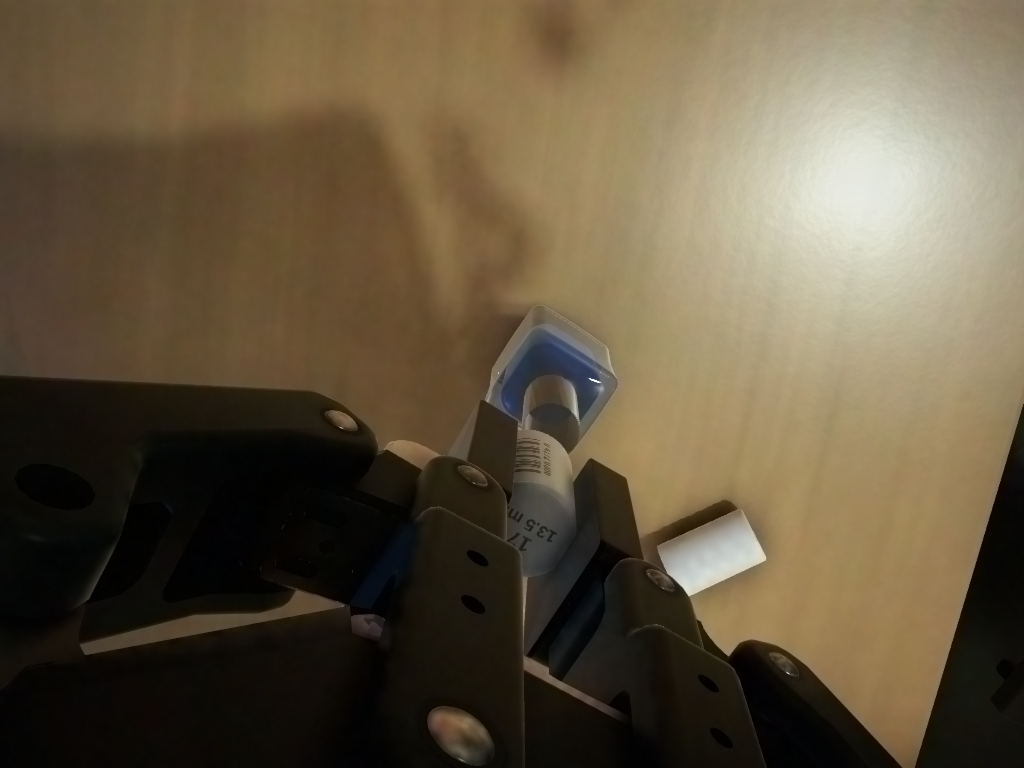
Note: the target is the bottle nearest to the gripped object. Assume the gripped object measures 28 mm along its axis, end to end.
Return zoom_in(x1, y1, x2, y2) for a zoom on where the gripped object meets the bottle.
zoom_in(380, 350, 650, 620)
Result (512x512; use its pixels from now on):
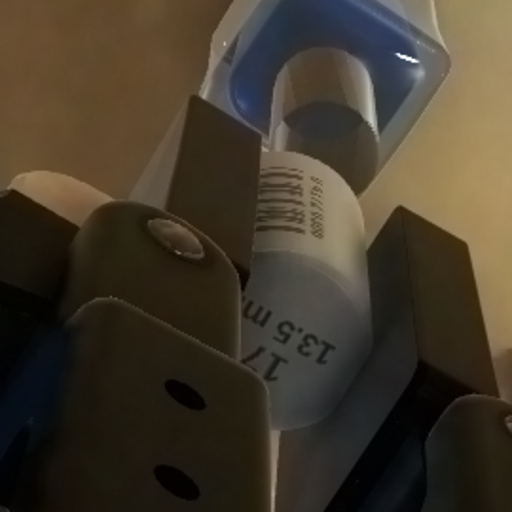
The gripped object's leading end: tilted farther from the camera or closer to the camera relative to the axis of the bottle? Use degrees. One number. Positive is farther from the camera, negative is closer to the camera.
1
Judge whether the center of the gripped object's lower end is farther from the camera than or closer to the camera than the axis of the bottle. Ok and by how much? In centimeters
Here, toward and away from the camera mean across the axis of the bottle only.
Closer, 0.21 cm
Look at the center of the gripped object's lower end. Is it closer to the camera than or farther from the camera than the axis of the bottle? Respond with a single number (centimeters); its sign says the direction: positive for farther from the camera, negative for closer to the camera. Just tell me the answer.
-0.21
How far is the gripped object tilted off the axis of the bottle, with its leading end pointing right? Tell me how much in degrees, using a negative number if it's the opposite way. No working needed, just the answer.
-1
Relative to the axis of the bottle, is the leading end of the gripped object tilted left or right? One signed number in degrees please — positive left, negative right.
1
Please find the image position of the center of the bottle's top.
[324, 153]
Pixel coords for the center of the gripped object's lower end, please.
[278, 232]
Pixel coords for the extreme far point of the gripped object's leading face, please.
[276, 312]
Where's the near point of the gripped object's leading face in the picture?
[280, 149]
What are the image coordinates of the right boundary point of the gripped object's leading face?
[364, 234]
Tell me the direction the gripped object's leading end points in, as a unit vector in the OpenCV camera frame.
[0.03, -0.25, 0.97]
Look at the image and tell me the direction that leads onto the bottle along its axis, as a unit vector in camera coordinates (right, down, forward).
[0.04, -0.26, 0.96]
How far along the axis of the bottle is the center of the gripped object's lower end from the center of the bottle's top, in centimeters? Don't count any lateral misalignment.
3.21 cm
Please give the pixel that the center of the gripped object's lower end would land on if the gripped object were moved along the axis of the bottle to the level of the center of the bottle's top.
[284, 135]
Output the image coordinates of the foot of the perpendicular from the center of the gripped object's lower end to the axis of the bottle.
[324, 253]
